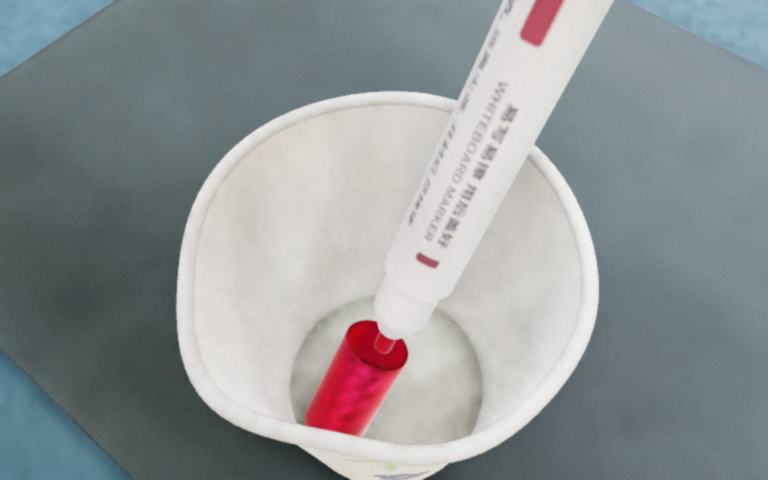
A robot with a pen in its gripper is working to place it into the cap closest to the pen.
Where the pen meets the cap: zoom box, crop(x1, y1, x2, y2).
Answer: crop(260, 200, 500, 440)
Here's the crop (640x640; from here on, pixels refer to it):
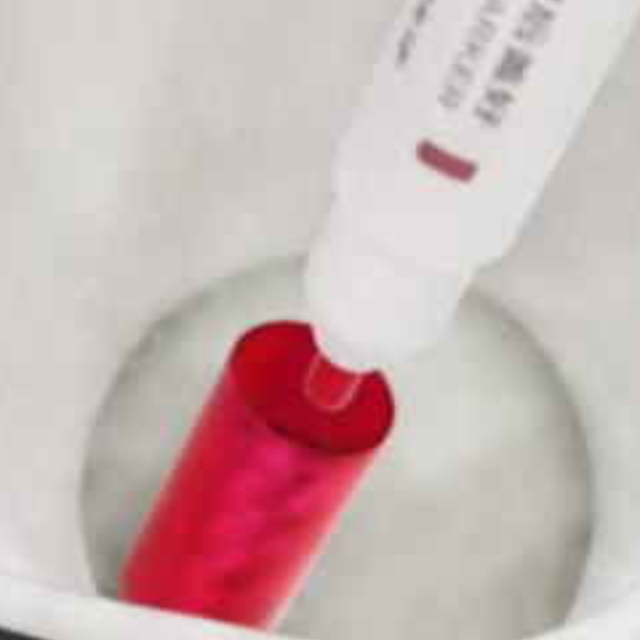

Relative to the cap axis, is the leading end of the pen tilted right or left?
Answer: Right

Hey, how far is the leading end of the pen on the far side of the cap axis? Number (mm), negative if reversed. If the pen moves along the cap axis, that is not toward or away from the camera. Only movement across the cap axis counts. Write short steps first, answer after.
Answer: Leading end at [323, 397], cap at [314, 384]
Gap along the axis ≈ 4.3 mm
Pushed straight in, it lands at [304, 431]
Its miss has a component of 46.5 px to the near side
Scale that way ≈ 7.81 px/mm
Offset = 46.5 / 7.81 = 6.0 mm
Answer: -6.0

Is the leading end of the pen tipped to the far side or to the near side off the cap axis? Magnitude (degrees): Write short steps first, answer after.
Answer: Leading end at [323, 397]
30 mm back along its center line: [453, 141]
If it were straight, that would be at [474, 127]
The difference has a component of 20.8 px to the near side
At about 7.09 px/mm, that's 20.8 / 7.09 = 2.9 mm
Its rear end leans asin(2.9 / 30) = 6° that way, so its leading end points to the far side
Answer: 6 degrees to the far side
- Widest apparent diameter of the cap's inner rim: 155 px
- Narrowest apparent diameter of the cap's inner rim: 102 px
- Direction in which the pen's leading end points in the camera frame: [-0.32, 0.72, 0.61]
